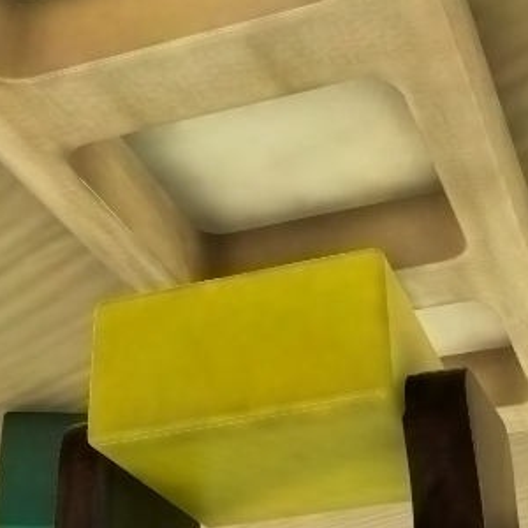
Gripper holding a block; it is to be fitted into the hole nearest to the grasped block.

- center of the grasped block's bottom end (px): (281, 335)
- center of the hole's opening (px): (280, 208)
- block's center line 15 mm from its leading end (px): (284, 459)
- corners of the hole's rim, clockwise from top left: (55, 151), (393, 72), (473, 257), (199, 307)
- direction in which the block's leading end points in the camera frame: [-0.03, -0.89, 0.45]
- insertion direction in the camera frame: [-0.01, -0.89, 0.45]
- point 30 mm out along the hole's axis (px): (280, 436)
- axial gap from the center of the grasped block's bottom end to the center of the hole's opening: 18 mm
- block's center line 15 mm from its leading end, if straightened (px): (281, 458)
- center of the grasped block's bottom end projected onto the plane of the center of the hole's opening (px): (282, 201)
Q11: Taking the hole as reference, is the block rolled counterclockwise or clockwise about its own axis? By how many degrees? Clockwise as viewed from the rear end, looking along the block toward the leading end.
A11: clockwise, 1.0°
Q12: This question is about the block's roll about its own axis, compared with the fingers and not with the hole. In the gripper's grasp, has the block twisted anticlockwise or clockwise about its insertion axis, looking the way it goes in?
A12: Clockwise
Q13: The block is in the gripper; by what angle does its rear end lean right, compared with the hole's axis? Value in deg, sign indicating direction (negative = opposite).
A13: 1.2
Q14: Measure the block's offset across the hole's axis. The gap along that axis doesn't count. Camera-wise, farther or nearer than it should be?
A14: Nearer
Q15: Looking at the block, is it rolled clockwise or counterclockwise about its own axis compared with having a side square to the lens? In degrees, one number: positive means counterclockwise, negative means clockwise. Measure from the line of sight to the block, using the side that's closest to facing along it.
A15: 19.1
